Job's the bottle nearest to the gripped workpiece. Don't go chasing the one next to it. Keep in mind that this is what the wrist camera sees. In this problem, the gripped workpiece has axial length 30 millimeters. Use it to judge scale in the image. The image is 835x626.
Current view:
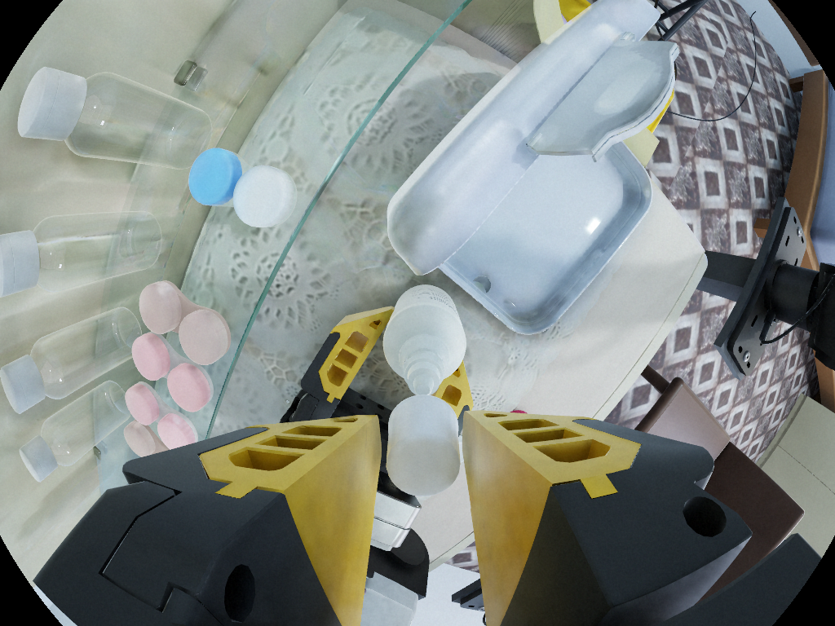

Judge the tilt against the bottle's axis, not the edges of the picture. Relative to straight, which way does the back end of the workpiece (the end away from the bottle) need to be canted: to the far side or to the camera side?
Far side
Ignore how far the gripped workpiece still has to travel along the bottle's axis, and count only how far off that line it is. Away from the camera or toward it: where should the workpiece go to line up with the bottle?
Toward it
